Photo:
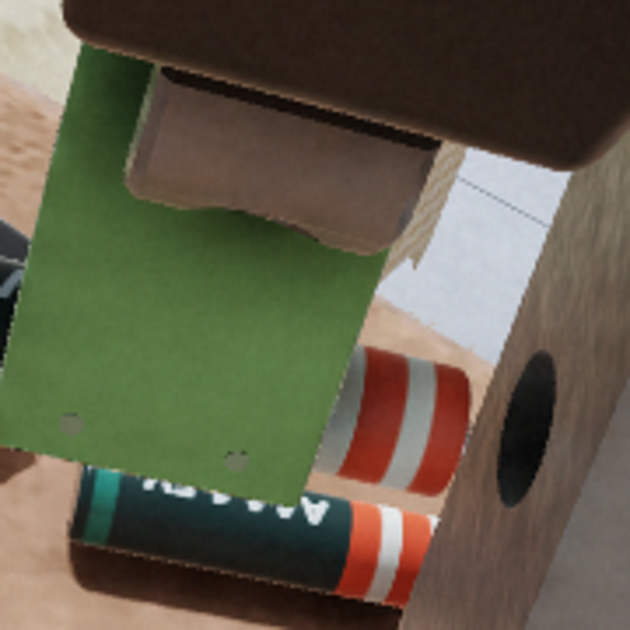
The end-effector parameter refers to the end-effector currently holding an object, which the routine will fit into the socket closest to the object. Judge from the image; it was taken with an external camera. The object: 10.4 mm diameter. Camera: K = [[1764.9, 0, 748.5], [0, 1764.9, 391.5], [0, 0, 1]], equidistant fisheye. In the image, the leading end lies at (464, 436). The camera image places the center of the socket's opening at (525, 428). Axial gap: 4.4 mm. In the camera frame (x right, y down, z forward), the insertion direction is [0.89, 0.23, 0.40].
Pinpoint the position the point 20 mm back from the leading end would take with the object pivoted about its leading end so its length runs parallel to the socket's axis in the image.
(217, 378)

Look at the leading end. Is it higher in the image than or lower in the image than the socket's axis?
Lower

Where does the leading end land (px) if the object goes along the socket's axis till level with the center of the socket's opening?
(517, 449)
